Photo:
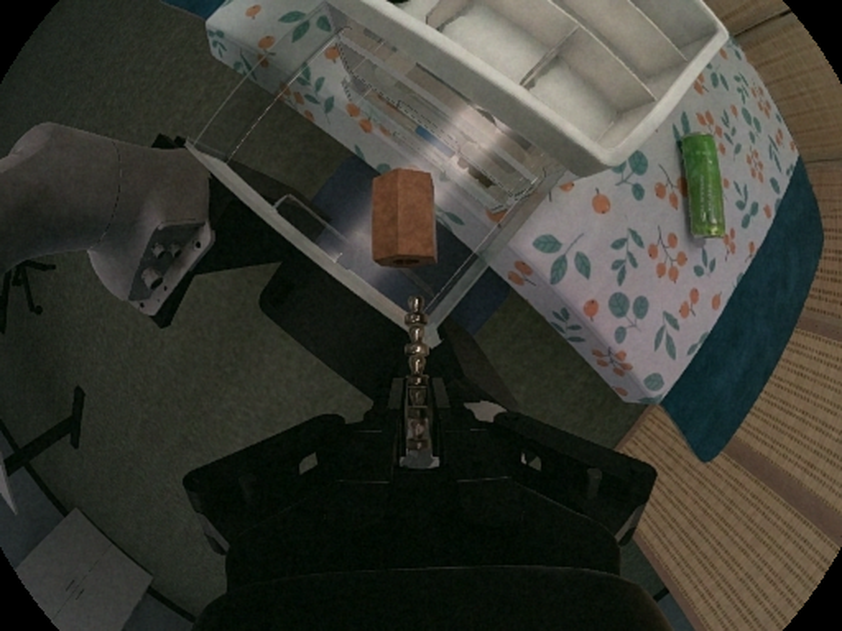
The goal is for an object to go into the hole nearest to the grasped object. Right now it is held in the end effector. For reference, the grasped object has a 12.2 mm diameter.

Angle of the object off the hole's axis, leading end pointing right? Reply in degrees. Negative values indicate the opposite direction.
+0.9
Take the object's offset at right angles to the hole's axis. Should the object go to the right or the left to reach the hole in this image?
The left
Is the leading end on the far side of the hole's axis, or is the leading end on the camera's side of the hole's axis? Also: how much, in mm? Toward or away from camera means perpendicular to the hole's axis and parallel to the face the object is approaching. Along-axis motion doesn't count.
Hard to tell from this view: somewhere between 12.0 mm to the camera's side and 7.0 mm to the far side. A closer look or another angle would help.
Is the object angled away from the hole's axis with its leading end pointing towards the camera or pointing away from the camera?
away
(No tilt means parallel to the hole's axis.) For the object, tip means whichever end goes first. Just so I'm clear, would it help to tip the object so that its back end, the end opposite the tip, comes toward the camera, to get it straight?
No
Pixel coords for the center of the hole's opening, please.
(405, 261)
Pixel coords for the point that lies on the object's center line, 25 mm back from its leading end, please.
(416, 343)
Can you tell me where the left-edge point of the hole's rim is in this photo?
(392, 262)
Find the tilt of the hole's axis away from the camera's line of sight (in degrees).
78.0
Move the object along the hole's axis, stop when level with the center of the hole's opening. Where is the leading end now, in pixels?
(414, 259)
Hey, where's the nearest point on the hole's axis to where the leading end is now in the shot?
(406, 297)
